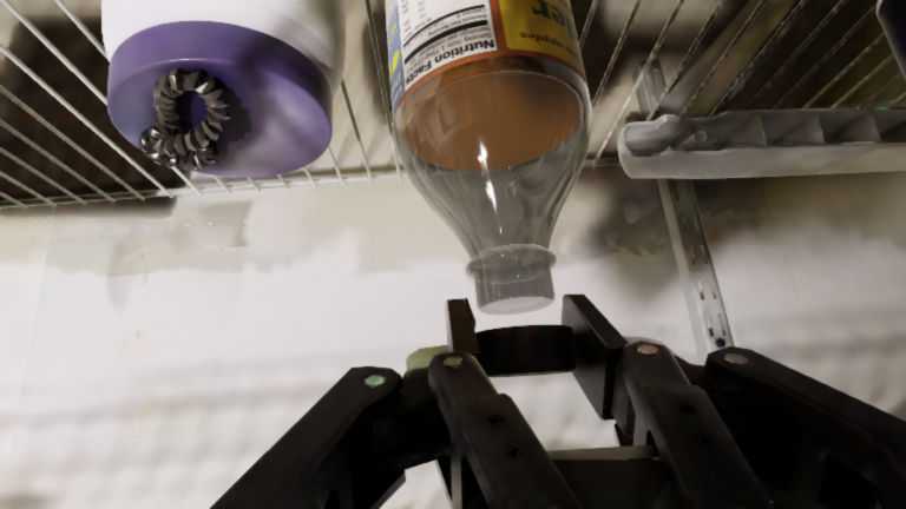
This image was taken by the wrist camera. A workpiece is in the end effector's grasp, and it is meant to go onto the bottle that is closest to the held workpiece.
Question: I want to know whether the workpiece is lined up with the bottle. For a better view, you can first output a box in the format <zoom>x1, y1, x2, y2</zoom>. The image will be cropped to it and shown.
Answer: <zoom>470, 250, 610, 390</zoom>
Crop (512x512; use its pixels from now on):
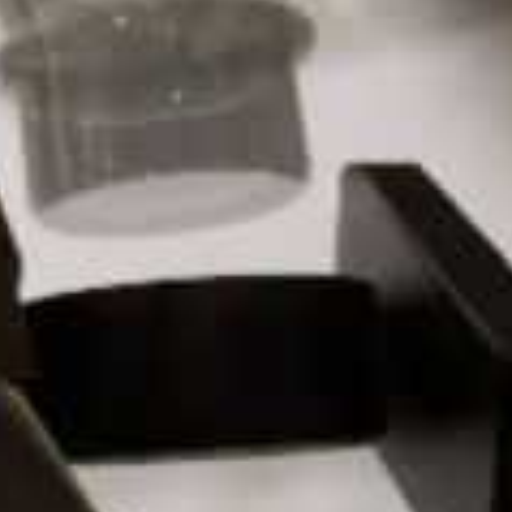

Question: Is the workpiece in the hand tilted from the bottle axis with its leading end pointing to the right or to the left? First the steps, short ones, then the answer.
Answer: Leading end at [191, 298]
10 mm back along its center line: [202, 421]
If it were straight, that would be at [206, 419]
The difference has a component of 4.2 px to the left
At about 12.33 px/mm, that's 4.2 / 12.33 = 0.3 mm
Its back end leans asin(0.3 / 10) = 2° that way, so its leading end points to the right
=> right

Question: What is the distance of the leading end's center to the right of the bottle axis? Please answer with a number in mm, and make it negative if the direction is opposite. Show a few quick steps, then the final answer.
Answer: Leading end at [191, 298], bottle at [169, 208]
Gap along the axis ≈ 8.6 mm
Pushed straight on, it lands at [178, 198]
Its miss has a component of 10.7 px to the right
Scale that way ≈ 11.76 px/mm
Offset = 10.7 / 11.76 = 0.9 mm
=> 0.9

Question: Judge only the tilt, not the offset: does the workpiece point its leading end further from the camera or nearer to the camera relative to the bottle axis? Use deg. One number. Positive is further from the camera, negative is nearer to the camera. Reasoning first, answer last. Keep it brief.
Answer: If it were straight, the workpiece would be seen about 79° from end-on
It's seen about 84° from end-on
Its back end leans 84 - 79 = 5° further from the camera, so its leading end points nearer to the camera
=> -5

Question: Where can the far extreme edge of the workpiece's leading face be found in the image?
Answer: [193, 316]

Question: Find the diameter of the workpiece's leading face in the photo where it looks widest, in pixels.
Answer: 365 px

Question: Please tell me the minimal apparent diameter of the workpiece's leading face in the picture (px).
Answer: 41 px

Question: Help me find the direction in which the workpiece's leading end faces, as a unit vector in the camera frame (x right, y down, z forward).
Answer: [-0.06, -0.96, 0.26]

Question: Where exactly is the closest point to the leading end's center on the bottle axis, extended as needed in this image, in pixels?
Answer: [181, 307]

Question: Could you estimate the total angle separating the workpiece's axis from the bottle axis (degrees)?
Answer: 5°
